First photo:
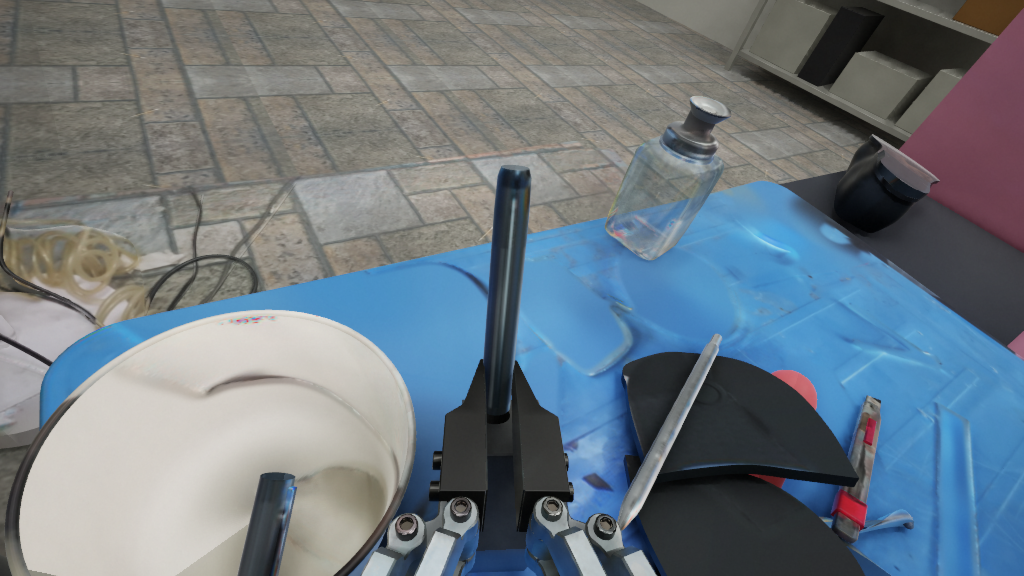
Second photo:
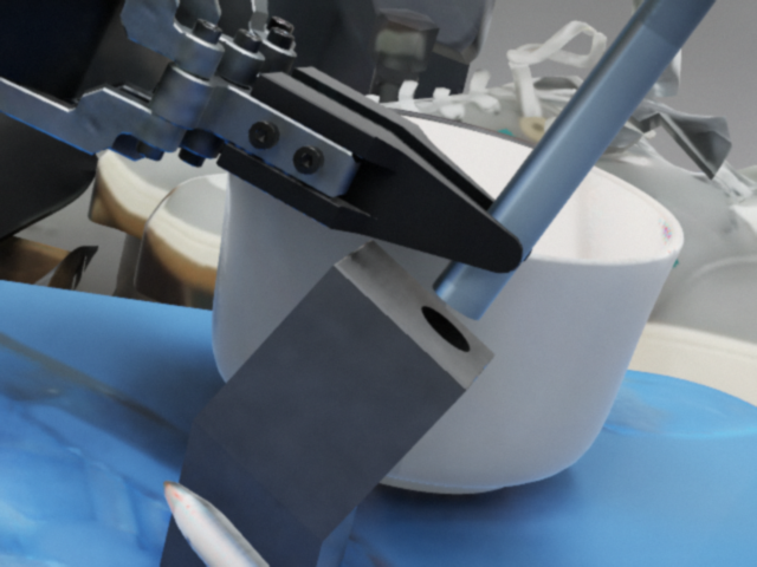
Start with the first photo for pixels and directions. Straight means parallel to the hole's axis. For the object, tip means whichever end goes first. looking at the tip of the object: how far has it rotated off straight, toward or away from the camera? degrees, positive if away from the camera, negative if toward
+6°

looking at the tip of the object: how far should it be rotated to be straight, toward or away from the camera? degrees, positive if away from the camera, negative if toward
-6°

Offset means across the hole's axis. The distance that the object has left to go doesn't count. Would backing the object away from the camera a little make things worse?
No
